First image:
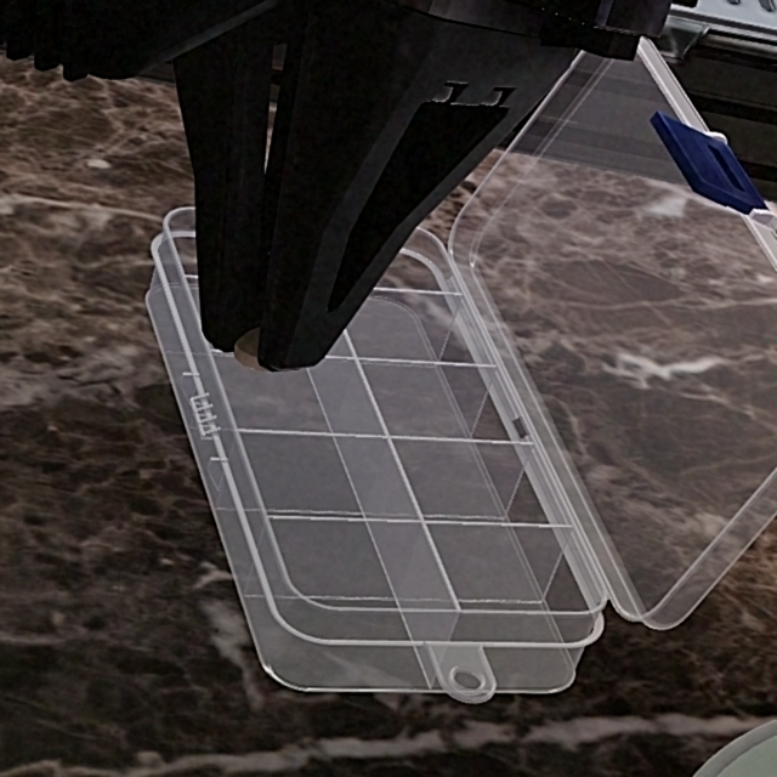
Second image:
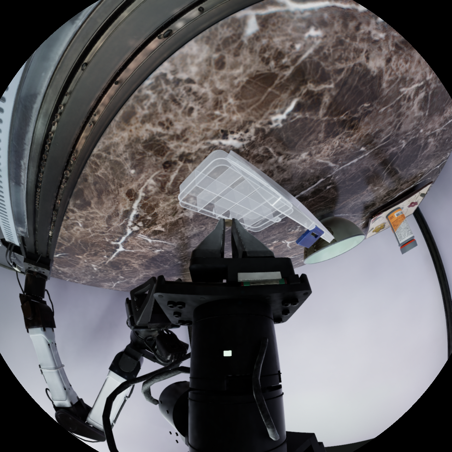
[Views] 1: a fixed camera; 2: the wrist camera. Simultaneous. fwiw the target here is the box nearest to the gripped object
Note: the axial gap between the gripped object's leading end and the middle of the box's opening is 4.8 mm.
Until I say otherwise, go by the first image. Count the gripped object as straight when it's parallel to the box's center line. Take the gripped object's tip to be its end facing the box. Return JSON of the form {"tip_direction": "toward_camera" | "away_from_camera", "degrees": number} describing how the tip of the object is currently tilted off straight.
{"tip_direction": "toward_camera", "degrees": 4}
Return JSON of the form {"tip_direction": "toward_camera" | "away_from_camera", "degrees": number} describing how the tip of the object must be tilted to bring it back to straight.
{"tip_direction": "away_from_camera", "degrees": 4}
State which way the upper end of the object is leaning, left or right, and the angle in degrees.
Left, 8 degrees
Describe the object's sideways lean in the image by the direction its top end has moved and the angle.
Left, 8°
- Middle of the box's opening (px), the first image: (297, 393)
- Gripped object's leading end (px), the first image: (263, 362)
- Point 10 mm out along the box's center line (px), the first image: (310, 352)
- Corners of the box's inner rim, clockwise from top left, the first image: (210, 351), (354, 359), (386, 435), (237, 429)
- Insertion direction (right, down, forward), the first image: [-0.26, 0.79, 0.56]
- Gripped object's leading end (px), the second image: (228, 220)
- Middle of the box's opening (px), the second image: (234, 214)
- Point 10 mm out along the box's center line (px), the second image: (235, 222)
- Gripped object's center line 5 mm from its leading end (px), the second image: (228, 224)
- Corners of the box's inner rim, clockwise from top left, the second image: (216, 218), (236, 204), (251, 211), (232, 223)
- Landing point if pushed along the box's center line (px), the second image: (227, 217)
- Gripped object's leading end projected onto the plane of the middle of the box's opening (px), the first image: (257, 381)
